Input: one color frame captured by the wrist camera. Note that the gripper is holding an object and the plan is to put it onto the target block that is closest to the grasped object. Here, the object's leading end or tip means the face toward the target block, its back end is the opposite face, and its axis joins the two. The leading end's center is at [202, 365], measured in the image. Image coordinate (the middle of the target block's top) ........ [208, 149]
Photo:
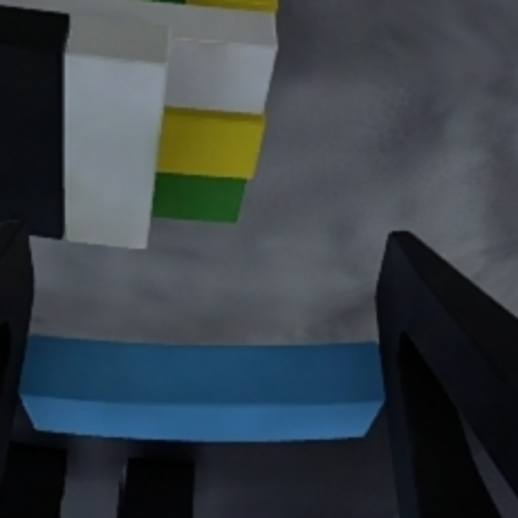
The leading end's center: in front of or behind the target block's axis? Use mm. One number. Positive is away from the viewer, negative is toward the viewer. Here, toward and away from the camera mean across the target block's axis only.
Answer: 2
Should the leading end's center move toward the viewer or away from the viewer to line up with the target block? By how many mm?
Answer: toward, 2 mm
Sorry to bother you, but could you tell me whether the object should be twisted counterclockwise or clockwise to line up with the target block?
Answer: Clockwise
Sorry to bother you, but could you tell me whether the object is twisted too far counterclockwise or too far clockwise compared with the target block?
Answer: Counterclockwise
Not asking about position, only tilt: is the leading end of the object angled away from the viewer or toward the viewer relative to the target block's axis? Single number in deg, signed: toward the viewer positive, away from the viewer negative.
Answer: 1.2
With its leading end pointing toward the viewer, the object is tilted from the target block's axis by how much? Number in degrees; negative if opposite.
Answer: 1.2
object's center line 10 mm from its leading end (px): [201, 423]
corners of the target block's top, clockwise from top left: [158, 115], [266, 123], [254, 180], [153, 173]
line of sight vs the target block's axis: 47.9°
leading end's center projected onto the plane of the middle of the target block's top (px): [206, 156]
